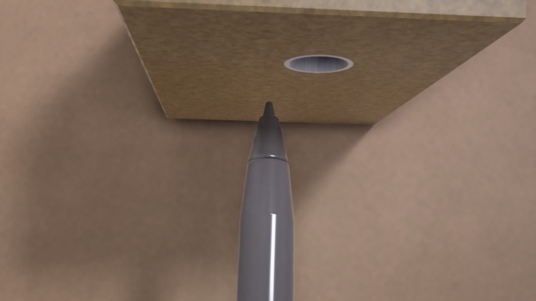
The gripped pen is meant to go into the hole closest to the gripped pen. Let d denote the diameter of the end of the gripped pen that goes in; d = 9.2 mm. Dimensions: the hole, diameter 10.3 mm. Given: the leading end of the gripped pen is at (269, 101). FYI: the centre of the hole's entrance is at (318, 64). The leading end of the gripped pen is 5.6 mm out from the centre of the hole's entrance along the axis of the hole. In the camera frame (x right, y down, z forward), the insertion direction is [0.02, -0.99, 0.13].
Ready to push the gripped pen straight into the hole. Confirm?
Not yet. Tilt the gripped pen's rear end 13° to the far side, pivoting on its leading end. Move the gripped pen 9 mm right and 5 mm to the near side. Then guide it straight in.
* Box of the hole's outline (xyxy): [288, 56, 348, 71]
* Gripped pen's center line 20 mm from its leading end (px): (267, 209)
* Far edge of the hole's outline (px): (317, 71)
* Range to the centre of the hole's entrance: 11.2 cm
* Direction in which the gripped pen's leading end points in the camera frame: [0.02, -0.94, 0.34]
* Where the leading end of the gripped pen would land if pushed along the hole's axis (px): (269, 71)
